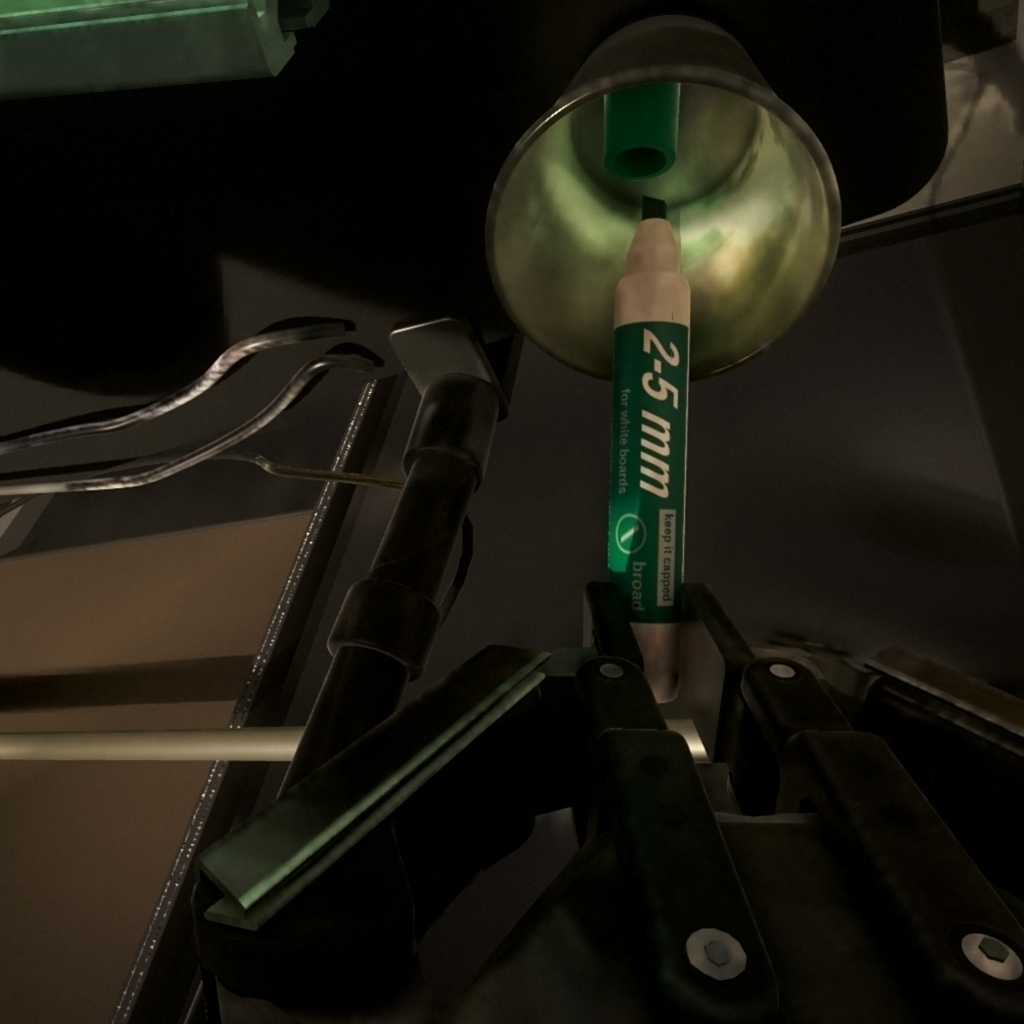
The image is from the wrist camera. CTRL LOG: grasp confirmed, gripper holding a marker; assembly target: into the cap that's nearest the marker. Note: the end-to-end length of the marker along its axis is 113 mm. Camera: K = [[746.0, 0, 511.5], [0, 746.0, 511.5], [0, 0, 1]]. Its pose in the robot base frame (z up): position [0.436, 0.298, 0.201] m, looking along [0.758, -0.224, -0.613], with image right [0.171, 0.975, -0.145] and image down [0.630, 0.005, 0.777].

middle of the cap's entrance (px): (639, 162)
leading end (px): (652, 196)
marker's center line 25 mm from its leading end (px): (649, 305)
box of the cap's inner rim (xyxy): [612, 147, 667, 176]
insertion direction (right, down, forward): [0.02, -1.00, 0.08]
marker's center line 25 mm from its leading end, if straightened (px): (651, 303)
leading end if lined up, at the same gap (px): (639, 199)

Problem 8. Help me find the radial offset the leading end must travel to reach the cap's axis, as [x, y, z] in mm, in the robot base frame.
[0.8, -2.9, -0.5]

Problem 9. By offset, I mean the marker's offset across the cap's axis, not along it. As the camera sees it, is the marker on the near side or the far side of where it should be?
the near side

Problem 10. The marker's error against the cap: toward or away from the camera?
Toward

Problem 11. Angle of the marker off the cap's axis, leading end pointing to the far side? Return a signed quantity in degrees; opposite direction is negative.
-3.6

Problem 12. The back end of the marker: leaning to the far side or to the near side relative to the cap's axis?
far side

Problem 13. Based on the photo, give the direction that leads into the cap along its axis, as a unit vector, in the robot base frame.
[-0.57, 0.00, -0.82]

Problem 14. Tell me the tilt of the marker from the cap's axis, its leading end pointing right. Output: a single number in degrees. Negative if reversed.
0.9

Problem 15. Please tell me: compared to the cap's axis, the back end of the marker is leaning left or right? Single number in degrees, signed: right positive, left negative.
-0.9
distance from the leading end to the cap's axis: 3.1 mm
